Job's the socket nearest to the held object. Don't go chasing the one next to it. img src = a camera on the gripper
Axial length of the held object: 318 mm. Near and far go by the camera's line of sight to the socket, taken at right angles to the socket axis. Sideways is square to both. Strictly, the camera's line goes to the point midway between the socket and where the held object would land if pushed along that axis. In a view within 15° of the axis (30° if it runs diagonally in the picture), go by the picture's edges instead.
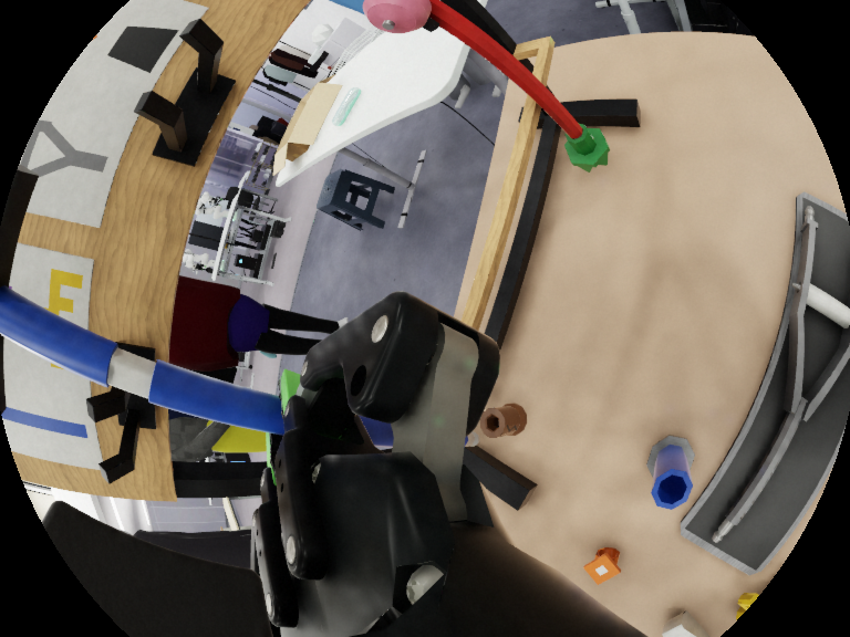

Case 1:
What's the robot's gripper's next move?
Tilt the held object's tail end 9 deg toward the bottom of the picture and 6 deg further from the camera, pivoting on its leading end. Move the held object 10.6 mm toward the top of the picture and 4.7 mm further from the camera. Then push it straight in.
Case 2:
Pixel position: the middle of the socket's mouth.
(491, 422)
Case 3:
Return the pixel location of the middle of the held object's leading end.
(475, 439)
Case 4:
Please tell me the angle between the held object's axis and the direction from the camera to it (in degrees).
32 deg
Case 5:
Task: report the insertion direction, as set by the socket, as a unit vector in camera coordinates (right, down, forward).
[0.70, 0.15, 0.70]
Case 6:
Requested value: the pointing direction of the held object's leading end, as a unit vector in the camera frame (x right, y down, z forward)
[0.65, 0.34, 0.68]
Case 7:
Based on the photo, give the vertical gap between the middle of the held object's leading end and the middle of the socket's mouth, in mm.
36.0 mm
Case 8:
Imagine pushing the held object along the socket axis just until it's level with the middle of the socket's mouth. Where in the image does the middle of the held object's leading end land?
(498, 432)
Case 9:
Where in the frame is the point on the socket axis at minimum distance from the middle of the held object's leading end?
(468, 428)
